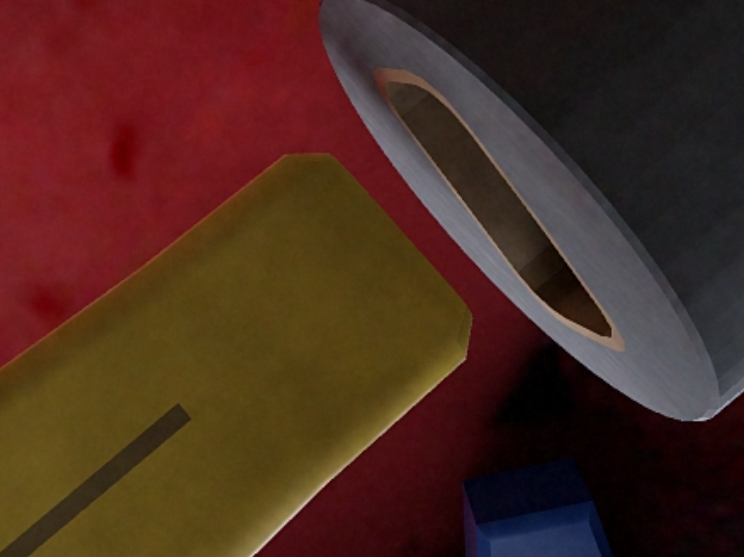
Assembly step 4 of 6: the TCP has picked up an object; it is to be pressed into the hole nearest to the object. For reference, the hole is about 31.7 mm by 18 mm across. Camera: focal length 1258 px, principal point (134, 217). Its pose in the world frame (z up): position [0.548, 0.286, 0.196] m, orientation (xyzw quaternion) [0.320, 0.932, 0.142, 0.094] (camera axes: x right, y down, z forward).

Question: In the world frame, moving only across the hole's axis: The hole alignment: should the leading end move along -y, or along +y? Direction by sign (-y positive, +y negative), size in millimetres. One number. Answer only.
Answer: -2
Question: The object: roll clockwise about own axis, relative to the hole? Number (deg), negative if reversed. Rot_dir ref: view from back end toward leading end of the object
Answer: -22
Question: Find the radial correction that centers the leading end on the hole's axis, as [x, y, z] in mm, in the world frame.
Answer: [-1.7, 2.1, 5.7]
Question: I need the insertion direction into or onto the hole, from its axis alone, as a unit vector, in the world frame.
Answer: [-0.96, 0.00, -0.28]
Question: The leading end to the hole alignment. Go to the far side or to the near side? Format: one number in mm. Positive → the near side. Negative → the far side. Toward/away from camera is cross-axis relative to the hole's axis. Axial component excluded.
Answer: +5
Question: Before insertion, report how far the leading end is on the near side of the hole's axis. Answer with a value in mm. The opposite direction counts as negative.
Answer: -5
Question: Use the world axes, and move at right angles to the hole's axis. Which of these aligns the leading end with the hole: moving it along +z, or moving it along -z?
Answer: +z
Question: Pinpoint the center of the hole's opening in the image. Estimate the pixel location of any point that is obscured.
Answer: (495, 208)
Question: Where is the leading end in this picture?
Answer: (396, 237)
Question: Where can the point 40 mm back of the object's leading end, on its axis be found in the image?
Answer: (94, 488)
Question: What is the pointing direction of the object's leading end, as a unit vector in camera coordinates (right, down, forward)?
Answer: [0.77, -0.64, 0.02]
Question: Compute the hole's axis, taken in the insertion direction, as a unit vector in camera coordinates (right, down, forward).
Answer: [0.77, -0.64, 0.01]
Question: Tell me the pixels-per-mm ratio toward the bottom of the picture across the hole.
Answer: 10.4
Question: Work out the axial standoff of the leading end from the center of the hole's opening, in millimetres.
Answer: 8 mm
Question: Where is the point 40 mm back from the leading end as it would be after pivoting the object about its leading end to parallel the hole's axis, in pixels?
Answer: (94, 488)
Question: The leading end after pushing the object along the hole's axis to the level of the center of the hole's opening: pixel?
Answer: (459, 184)
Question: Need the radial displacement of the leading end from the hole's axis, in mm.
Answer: 6 mm
